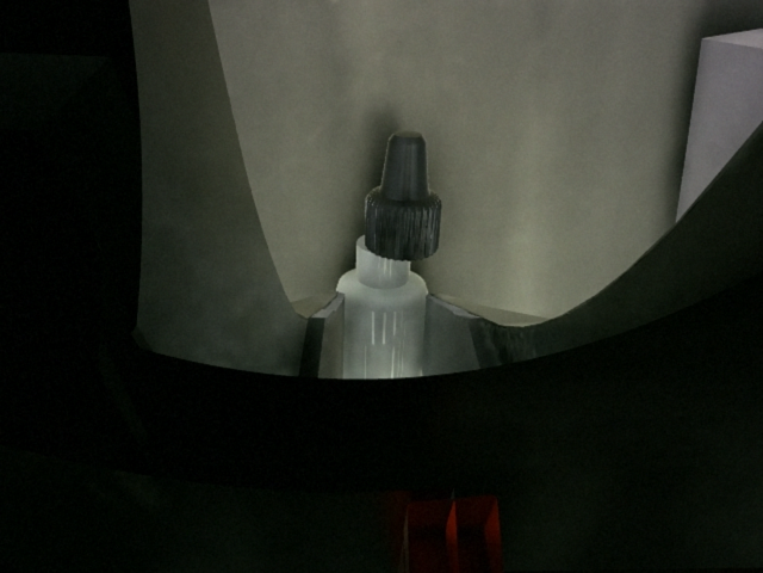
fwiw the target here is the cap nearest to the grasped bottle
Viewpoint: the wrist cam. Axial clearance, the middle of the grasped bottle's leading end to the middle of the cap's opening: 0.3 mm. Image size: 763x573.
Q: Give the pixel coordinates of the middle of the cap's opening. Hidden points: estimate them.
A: (401, 246)
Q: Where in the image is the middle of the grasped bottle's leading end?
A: (384, 242)
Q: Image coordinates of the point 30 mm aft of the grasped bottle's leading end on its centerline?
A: (379, 356)
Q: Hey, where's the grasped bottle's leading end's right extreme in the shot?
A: (411, 244)
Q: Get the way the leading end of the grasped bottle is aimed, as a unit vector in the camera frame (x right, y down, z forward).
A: [0.04, -0.88, -0.47]
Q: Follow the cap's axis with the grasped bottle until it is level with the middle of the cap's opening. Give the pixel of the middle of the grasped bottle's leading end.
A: (384, 241)
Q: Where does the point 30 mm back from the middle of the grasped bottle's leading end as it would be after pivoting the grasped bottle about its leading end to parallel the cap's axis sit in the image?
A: (379, 354)
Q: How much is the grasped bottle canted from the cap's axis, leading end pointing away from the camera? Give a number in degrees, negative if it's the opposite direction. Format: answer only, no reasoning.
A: 2
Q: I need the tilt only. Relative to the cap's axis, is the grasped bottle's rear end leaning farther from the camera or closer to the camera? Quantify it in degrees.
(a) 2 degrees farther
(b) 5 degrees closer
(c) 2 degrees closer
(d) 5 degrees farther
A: c
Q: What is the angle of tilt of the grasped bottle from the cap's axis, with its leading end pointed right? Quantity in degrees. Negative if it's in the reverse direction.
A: 0
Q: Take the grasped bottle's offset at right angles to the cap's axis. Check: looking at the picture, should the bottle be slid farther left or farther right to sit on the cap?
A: Farther right
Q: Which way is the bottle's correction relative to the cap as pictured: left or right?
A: Right
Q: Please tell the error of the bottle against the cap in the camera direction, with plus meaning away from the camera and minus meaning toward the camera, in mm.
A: +1.7 mm
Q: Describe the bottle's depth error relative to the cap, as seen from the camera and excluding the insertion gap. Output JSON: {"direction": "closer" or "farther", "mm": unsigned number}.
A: {"direction": "farther", "mm": 1.7}
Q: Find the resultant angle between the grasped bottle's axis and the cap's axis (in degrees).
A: 2 degrees
